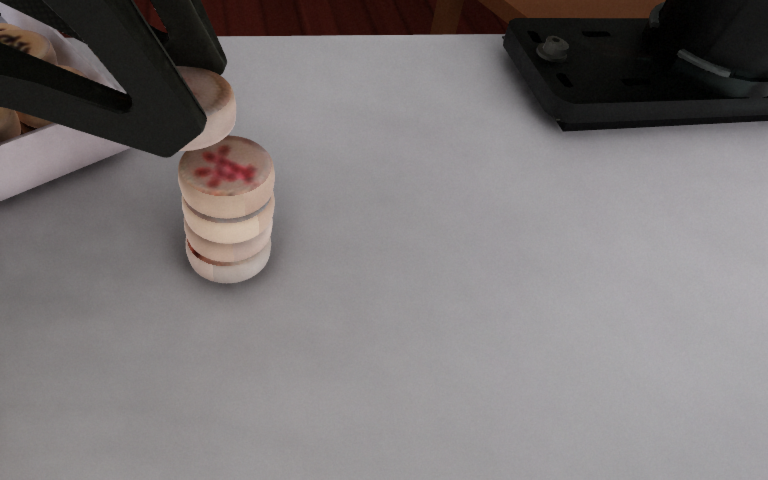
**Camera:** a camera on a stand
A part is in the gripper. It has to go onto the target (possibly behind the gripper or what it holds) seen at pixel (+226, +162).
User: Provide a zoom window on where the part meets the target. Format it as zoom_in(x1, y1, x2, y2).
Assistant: zoom_in(30, 20, 350, 340)
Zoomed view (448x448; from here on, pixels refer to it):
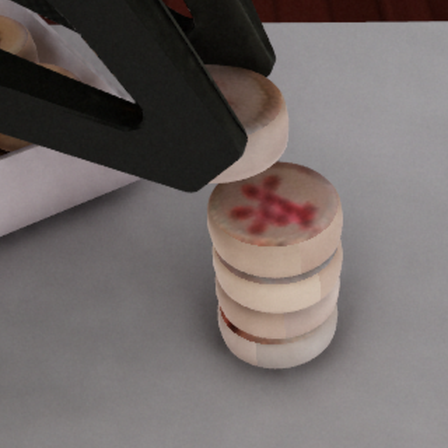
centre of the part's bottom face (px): [217, 144]
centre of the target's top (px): [274, 199]
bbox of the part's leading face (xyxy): [143, 105, 288, 188]
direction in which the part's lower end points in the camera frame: [-0.11, 0.69, 0.72]
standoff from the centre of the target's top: 12 mm
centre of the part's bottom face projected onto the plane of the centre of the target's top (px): [224, 194]
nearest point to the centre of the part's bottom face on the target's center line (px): [270, 150]
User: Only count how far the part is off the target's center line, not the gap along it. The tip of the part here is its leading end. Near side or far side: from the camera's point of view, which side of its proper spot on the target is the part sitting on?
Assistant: Far side
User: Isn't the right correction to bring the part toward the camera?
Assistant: Yes
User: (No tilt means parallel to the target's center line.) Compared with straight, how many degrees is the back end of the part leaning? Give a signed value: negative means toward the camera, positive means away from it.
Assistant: +3.4°
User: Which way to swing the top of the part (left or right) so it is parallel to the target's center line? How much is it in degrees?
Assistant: right, 0.3°
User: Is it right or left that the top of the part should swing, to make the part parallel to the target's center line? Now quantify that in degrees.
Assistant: right, 0.3°
